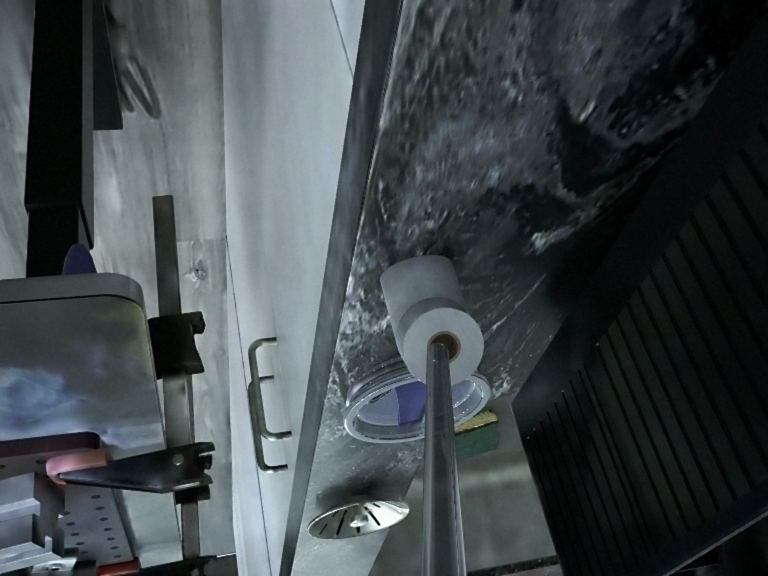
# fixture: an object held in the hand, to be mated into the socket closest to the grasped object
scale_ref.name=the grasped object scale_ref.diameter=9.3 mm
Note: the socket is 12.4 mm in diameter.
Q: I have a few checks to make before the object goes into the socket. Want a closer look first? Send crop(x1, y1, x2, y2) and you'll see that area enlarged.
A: crop(370, 310, 470, 410)
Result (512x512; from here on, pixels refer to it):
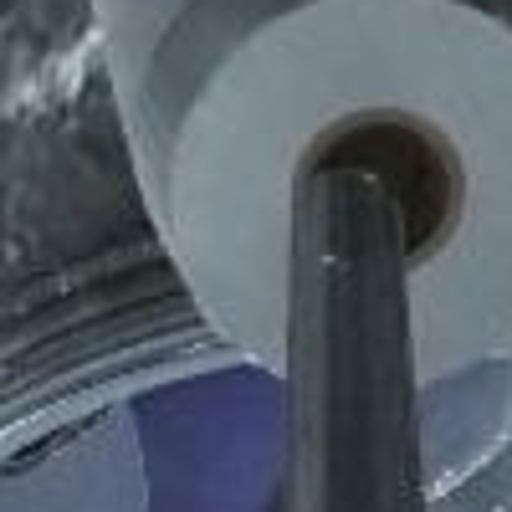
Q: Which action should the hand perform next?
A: Swing the object's tail end 11.1° right, pivoting on its leading end. Move the object 0.0042 m right. Then slide it straight in.
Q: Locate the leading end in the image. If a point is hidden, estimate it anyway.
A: (345, 221)
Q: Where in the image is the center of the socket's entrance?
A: (378, 193)
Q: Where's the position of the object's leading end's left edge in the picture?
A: (289, 220)
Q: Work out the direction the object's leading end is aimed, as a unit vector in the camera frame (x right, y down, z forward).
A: [0.06, -0.18, 0.98]
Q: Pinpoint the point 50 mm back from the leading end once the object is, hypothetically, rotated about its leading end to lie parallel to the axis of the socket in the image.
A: (487, 428)
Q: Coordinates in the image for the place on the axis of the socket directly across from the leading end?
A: (395, 217)
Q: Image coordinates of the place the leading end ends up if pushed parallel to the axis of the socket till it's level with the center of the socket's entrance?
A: (329, 197)
